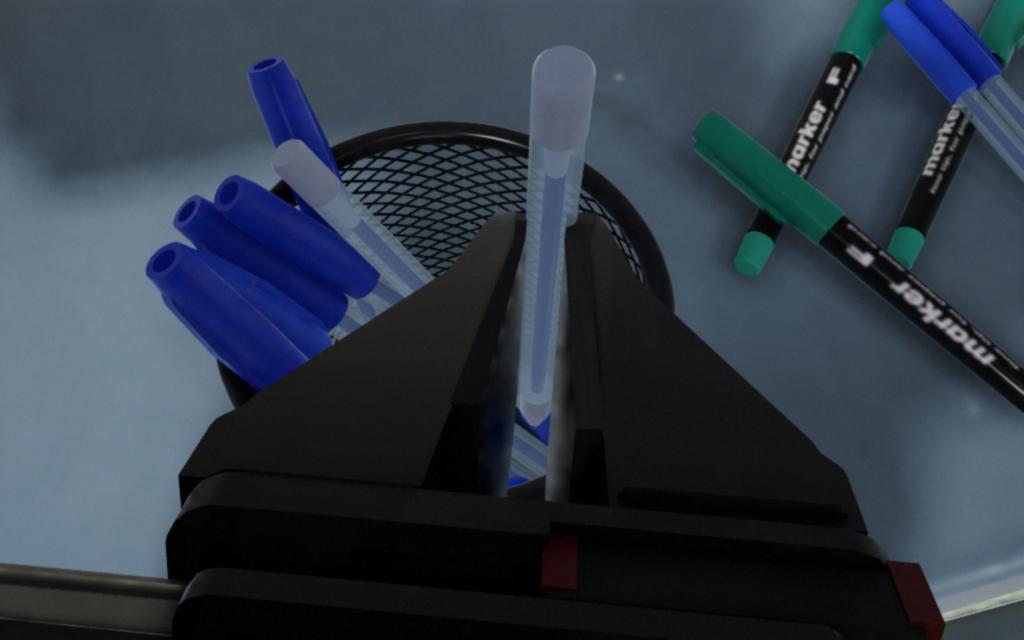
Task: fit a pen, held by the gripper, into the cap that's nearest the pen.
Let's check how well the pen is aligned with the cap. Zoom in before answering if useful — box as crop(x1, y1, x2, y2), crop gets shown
crop(420, 340, 650, 570)
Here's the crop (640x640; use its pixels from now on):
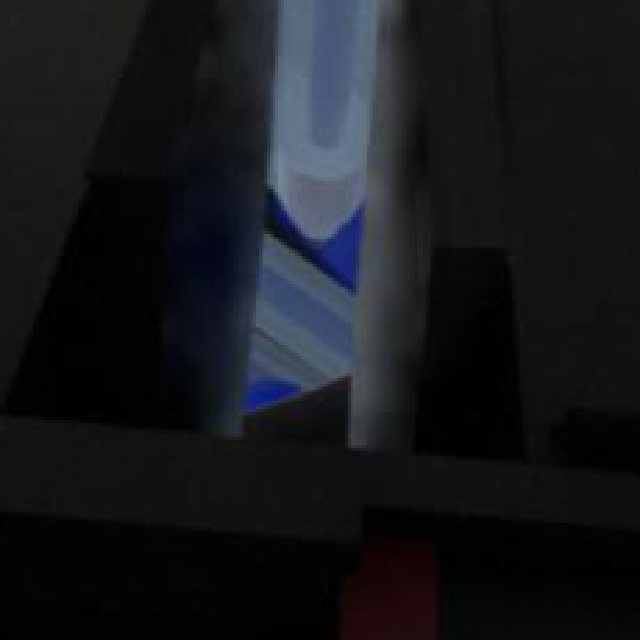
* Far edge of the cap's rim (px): [278, 388]
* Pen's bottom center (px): [316, 246]

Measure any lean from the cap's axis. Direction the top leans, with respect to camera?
Toward the camera.

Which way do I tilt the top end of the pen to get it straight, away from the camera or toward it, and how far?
Away from the camera, 5 degrees
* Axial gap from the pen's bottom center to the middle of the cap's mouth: 21.5 mm
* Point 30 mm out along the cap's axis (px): [292, 286]

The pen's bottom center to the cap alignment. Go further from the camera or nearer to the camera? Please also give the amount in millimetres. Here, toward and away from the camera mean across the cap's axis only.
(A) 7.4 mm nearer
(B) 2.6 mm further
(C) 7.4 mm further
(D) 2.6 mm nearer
A

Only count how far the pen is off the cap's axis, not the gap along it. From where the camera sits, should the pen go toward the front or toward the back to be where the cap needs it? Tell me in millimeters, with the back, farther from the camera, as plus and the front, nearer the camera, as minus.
-7.4 mm
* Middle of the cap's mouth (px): [272, 431]

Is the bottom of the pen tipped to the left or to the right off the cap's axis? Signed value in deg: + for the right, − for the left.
1

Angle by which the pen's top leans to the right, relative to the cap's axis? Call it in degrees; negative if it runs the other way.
-1
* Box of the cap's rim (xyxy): [227, 388, 317, 473]
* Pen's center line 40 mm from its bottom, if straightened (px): [352, 2]
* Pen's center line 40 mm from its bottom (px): [333, 48]
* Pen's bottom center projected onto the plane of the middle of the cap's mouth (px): [300, 351]
